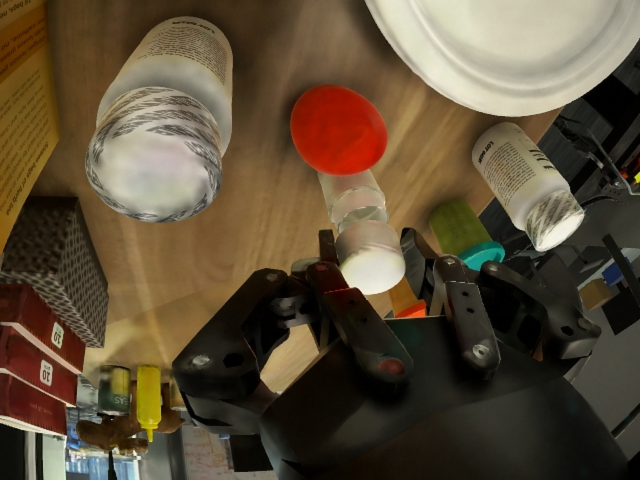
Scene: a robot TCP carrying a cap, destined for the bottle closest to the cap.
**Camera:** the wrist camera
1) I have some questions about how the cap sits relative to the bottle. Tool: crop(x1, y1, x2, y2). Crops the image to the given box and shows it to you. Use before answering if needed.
crop(260, 140, 410, 290)
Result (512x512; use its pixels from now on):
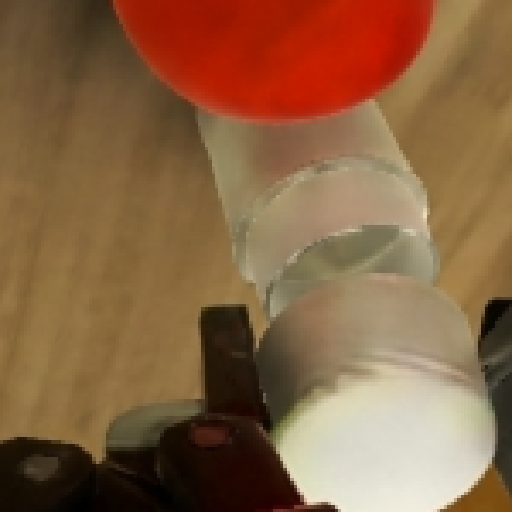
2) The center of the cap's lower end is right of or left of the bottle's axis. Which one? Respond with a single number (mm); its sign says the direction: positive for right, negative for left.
-2.1
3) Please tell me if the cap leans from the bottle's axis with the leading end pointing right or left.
Right
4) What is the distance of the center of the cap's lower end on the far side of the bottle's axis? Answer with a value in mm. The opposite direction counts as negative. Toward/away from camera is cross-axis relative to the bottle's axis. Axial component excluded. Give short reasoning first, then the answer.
Leading end at [363, 358], bottle at [353, 289]
Gap along the axis ≈ 15.1 mm
Pushed straight on, it lands at [336, 281]
Its miss has a component of 12.7 px closer to the camera
Scale that way ≈ 3.77 px/mm
Offset = 12.7 / 3.77 = 3.4 mm
Answer: -3.4
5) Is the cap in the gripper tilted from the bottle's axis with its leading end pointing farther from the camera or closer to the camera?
Farther
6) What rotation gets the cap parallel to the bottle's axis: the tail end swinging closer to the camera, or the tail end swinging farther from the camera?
Farther
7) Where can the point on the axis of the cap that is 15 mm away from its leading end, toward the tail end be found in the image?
[380, 433]
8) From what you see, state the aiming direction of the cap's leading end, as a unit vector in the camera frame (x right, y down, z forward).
[-0.06, -0.68, 0.73]
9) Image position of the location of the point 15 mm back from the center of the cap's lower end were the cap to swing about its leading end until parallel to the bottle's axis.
[392, 443]
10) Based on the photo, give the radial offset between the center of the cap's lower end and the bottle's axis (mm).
3.9
